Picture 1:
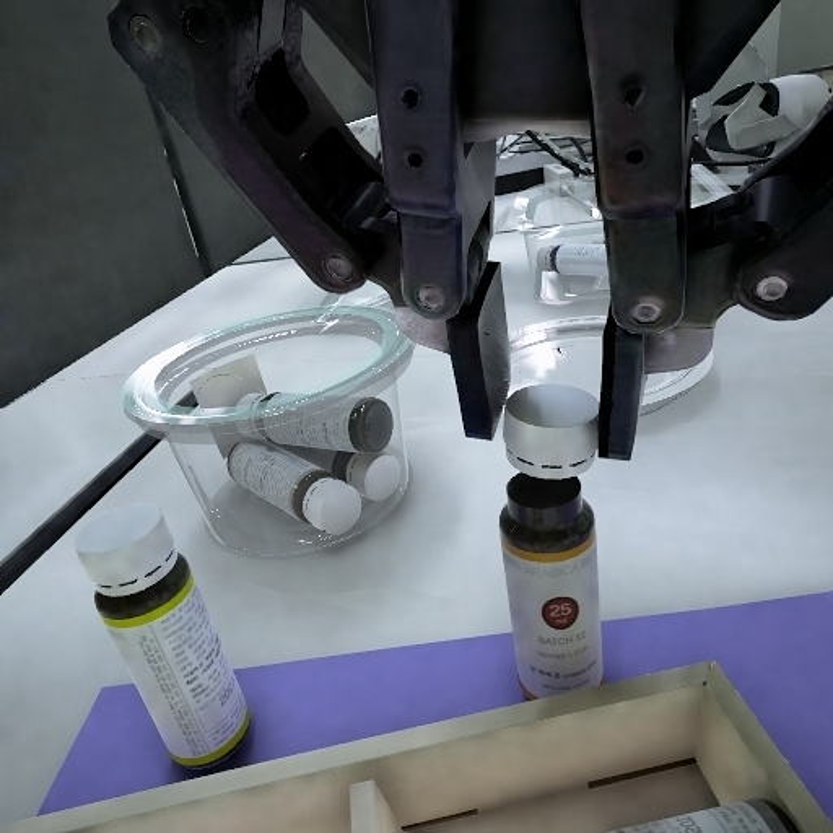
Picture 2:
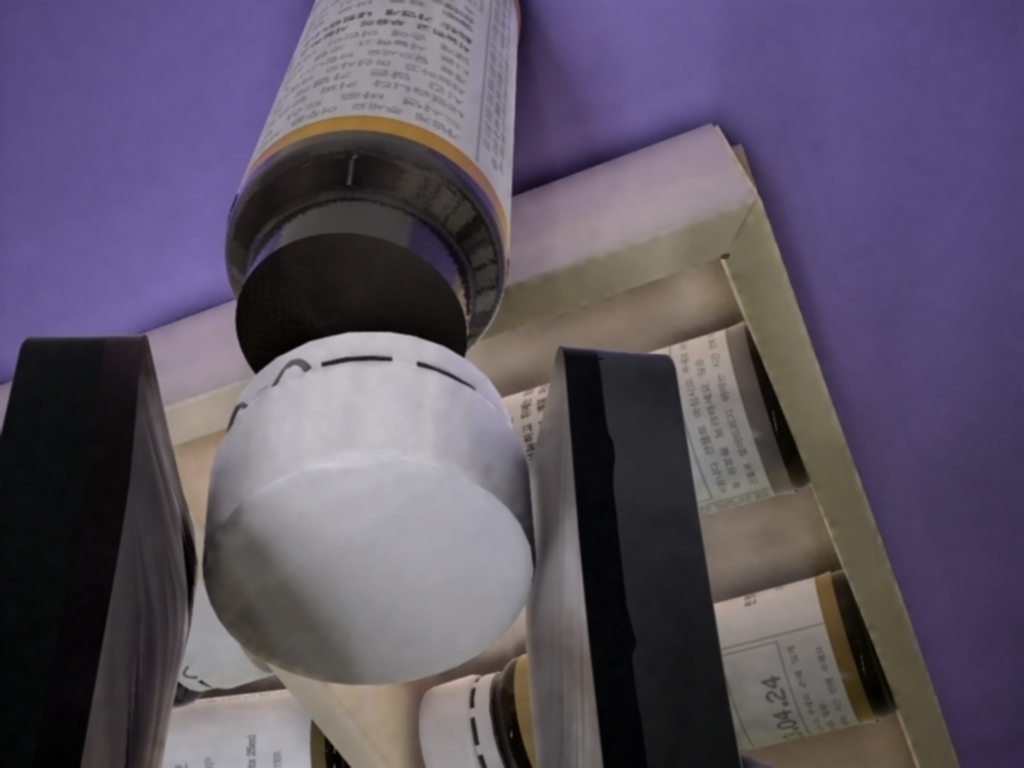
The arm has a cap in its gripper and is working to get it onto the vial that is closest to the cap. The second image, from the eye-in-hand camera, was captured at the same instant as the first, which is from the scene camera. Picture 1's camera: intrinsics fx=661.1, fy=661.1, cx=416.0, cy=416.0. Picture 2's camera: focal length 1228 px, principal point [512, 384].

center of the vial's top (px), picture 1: [543, 486]
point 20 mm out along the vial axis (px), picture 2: [313, 507]
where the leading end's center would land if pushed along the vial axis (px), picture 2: [386, 359]
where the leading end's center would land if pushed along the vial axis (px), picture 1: [553, 492]
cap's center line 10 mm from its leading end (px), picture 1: [551, 417]
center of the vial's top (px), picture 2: [351, 334]
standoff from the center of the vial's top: 10.8 mm
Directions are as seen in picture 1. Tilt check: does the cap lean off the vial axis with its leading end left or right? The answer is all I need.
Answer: left
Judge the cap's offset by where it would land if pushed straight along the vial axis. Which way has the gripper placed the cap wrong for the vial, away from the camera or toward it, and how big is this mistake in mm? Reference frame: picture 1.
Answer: Toward the camera, 2.8 mm.
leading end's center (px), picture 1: [549, 454]
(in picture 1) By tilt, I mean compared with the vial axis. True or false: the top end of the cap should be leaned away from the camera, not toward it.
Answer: True
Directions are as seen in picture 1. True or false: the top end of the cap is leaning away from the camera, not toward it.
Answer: False
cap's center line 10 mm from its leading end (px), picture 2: [371, 544]
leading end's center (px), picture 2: [371, 446]
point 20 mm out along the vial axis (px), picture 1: [536, 415]
